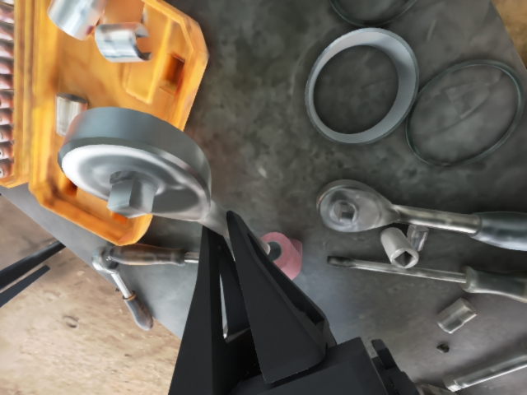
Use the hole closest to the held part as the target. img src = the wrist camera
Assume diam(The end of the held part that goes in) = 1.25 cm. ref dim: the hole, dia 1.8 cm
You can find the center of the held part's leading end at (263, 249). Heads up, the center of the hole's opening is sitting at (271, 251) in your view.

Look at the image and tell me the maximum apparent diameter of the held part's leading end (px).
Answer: 15 px
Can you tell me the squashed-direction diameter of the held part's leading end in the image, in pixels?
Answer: 13 px
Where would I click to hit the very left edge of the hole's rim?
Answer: (262, 252)
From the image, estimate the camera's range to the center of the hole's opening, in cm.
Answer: 21.3 cm
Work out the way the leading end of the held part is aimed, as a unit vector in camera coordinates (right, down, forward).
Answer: [0.33, 0.41, 0.85]
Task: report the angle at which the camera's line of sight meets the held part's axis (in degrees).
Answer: 23°
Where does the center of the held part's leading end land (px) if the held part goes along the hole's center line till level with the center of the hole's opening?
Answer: (269, 255)
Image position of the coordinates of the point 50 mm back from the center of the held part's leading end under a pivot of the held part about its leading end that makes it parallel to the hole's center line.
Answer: (237, 226)
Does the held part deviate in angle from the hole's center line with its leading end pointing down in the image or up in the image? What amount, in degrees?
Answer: Up, 7°
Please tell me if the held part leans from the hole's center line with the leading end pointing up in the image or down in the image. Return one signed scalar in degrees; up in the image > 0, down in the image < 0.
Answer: 7
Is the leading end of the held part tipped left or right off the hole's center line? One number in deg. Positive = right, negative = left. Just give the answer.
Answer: -2
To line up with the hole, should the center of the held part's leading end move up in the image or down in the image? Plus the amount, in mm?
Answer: Up, 3.4 mm
